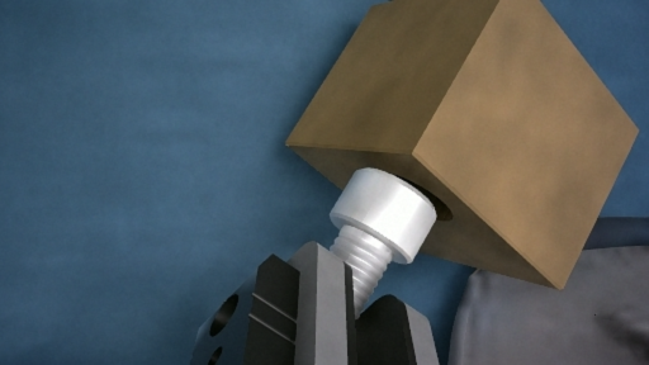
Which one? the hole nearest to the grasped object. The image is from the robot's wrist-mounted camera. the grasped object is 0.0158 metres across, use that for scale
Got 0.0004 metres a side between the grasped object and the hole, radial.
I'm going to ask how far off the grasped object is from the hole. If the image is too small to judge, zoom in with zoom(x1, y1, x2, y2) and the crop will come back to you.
zoom(340, 100, 540, 300)
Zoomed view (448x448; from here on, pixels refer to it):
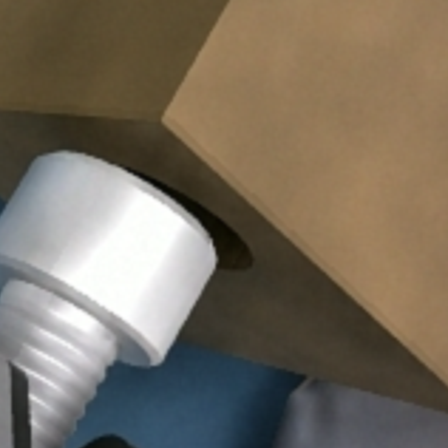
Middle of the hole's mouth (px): [161, 216]
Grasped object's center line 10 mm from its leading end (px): [64, 314]
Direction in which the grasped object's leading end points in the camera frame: [0.51, -0.83, 0.23]
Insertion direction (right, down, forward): [0.50, -0.83, 0.23]
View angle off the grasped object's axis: 74°
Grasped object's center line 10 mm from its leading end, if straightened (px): [65, 315]
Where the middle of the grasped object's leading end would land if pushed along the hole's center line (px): [147, 171]
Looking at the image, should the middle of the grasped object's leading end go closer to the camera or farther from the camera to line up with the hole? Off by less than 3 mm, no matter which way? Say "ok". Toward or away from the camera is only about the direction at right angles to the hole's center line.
Farther
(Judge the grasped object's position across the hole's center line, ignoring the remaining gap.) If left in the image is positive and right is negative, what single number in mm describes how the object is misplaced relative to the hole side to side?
+2.7 mm
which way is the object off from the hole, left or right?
left
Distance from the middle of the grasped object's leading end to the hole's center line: 9.3 mm
